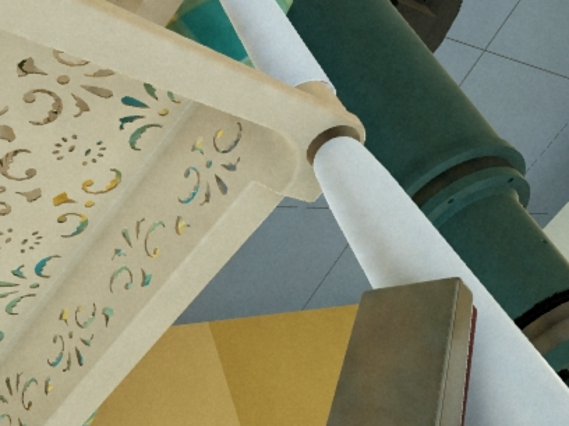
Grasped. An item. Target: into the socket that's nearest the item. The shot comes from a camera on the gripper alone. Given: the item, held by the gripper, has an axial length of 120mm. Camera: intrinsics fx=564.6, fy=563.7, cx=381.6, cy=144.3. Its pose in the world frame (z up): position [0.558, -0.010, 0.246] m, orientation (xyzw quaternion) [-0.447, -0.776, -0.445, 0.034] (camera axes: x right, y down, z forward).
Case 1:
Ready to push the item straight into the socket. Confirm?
Not yet. Tilt the item's rear end 21 deg away from the camera, pivoting on its leading end. Then slide it straight in.
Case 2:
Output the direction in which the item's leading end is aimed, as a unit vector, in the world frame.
[0.21, 0.30, -0.93]
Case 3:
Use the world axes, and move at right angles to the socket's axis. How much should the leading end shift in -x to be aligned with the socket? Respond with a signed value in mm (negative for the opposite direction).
0.6
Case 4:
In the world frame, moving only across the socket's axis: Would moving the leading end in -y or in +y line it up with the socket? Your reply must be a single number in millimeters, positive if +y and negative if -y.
-0.1
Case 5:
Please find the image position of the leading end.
(339, 161)
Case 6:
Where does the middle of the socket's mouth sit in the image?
(333, 147)
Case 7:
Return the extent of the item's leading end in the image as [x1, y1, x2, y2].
[312, 135, 366, 185]
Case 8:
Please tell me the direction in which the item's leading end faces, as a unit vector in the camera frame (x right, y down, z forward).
[-0.35, -0.40, 0.85]
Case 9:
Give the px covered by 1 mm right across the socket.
3.6
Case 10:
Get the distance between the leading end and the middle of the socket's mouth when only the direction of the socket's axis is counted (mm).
5.1
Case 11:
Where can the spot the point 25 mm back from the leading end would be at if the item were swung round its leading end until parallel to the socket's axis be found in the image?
(380, 229)
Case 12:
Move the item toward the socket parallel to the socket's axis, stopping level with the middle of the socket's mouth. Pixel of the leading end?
(332, 149)
